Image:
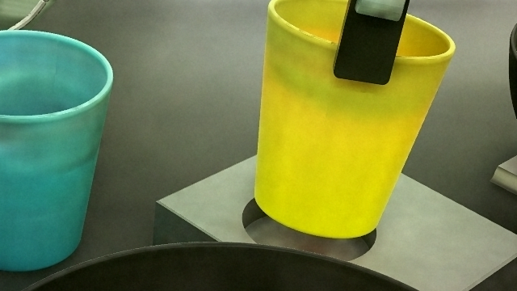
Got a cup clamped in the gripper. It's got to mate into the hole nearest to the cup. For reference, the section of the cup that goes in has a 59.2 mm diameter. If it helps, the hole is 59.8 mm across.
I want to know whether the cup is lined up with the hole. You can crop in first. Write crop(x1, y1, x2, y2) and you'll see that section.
crop(160, 21, 430, 291)
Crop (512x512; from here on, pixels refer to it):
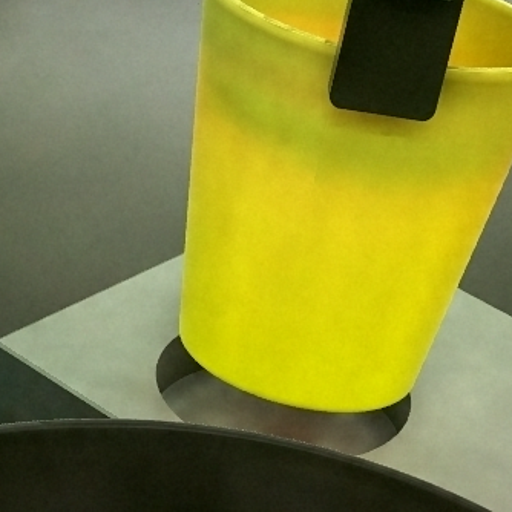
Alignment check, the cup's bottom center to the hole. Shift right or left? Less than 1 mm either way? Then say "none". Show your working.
Bottom at x=295, y=357, hole at x=283, y=384
Gap along the axis ≈ 6.2 mm
Pushed straight in, it lands at x=291, y=380
Its miss has a component of 7.6 px right
Scale that way ≈ 4.33 px/mm
Offset = 7.6 / 4.33 = 1.8 mm
Answer: Left
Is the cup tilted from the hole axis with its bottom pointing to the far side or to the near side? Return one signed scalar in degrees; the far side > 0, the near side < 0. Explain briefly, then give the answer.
If it were straight, the cup would be seen about 57° from end-on
It's seen about 66° from end-on
Its rear end leans 66 - 57 = 9° to the far side, so its bottom points to the near side
Answer: -9
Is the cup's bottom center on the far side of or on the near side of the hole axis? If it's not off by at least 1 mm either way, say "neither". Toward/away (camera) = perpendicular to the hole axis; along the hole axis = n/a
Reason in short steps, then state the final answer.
Bottom at x=295, y=357, hole at x=283, y=384
Gap along the axis ≈ 6.2 mm
Pushed straight in, it lands at x=291, y=380
Its miss has a component of 6.1 px to the far side
Scale that way ≈ 2.39 px/mm
Offset = 6.1 / 2.39 = 2.6 mm
Answer: Far side
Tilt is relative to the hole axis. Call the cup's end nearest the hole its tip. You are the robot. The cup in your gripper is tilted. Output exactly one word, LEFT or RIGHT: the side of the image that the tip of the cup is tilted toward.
LEFT
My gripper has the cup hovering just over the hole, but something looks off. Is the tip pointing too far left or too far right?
Too far left.
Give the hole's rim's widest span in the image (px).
258
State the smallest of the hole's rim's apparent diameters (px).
142
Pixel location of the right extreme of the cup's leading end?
x=412, y=384
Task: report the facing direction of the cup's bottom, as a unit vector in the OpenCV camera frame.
[-0.20, 0.91, 0.37]
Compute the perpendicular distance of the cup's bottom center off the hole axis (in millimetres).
3.1
